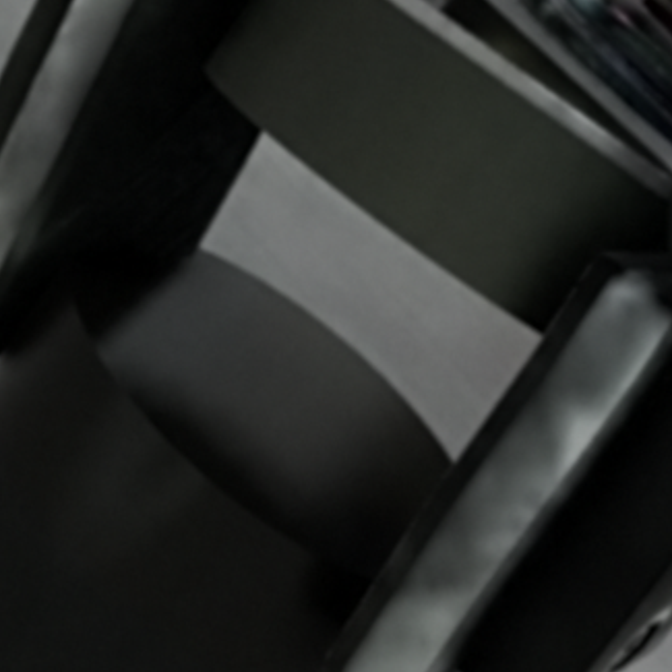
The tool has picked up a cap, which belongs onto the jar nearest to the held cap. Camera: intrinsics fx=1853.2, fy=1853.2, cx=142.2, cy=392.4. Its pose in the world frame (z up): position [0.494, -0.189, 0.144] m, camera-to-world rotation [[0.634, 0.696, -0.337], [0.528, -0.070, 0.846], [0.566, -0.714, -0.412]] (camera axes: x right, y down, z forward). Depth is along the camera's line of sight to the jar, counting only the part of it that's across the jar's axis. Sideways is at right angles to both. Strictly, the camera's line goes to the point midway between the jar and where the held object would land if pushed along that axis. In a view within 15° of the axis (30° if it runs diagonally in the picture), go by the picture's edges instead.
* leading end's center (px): [425, 222]
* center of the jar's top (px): [284, 399]
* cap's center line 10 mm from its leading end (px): [507, 112]
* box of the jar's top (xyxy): [72, 229, 485, 593]
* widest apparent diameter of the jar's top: 516 px
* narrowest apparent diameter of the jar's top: 193 px
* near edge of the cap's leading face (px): [404, 242]
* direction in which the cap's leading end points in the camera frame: [-0.57, 0.79, 0.25]
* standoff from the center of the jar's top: 17.9 mm
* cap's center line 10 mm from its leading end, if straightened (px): [512, 119]
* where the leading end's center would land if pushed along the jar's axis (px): [282, 394]
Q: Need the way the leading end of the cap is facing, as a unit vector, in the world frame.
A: [0.11, -0.15, -0.98]
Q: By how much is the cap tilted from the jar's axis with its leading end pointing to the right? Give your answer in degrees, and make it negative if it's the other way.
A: 3
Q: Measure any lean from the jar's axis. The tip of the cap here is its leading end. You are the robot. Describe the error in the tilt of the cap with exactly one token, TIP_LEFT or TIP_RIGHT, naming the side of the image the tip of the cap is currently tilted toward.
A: TIP_RIGHT
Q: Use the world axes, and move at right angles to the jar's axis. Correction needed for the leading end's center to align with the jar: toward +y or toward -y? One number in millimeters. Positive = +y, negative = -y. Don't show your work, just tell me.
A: -0.3
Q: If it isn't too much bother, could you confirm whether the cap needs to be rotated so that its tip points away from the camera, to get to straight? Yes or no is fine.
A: Yes
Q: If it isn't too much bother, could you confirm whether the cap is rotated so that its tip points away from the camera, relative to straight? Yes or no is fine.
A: No
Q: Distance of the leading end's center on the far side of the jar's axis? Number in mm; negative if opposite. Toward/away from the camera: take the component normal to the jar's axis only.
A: 0.5
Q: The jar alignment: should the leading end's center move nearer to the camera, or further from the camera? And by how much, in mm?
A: nearer, 0.5 mm
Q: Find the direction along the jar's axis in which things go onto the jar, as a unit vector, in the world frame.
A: [0.00, 0.00, -1.00]
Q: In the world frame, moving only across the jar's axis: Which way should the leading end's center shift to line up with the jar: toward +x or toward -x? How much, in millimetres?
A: +x, 0.5 mm
